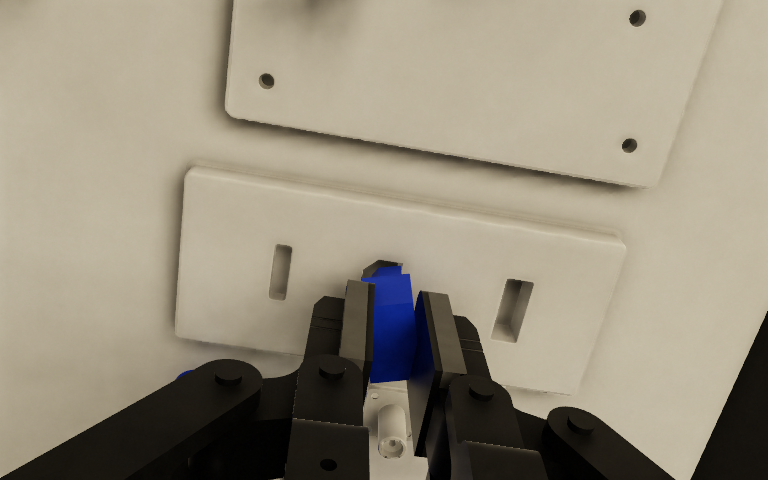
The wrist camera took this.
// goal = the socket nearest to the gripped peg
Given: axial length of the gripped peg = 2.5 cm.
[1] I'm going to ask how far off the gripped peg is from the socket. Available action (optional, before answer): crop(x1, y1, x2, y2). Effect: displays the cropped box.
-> crop(330, 240, 470, 380)
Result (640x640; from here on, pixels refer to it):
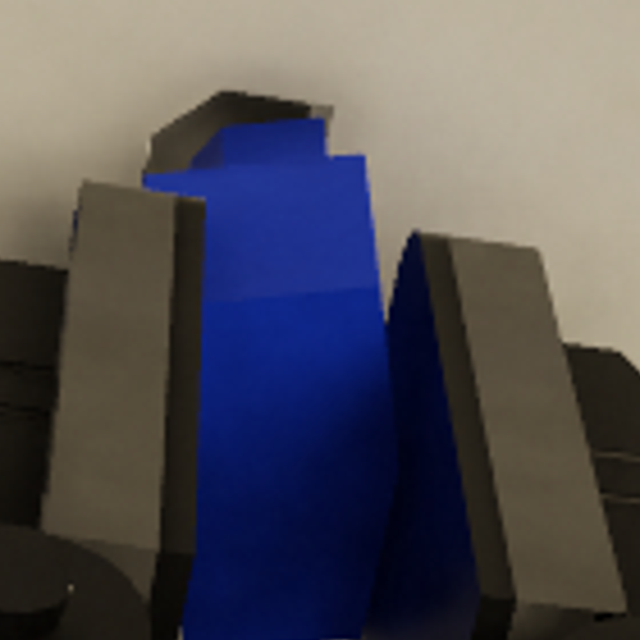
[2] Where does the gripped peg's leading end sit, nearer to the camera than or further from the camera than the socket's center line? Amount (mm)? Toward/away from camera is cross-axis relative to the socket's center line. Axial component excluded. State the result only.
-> further, 0.5 mm
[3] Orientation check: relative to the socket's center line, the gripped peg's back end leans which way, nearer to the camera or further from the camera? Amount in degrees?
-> nearer, 1°
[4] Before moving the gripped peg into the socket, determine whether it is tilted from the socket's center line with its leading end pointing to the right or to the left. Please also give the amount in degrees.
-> left, 1°
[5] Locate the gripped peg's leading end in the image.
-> (269, 249)
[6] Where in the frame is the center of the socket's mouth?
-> (219, 234)
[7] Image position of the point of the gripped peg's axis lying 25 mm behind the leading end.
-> (280, 471)
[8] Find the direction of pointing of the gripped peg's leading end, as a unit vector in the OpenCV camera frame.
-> [-0.02, -0.39, 0.92]
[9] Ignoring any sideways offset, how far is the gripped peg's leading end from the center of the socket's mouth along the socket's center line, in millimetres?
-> 1.0 mm
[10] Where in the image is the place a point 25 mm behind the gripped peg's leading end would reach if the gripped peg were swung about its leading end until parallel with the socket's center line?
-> (274, 477)
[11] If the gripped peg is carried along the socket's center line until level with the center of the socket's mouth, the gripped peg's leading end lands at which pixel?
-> (268, 241)
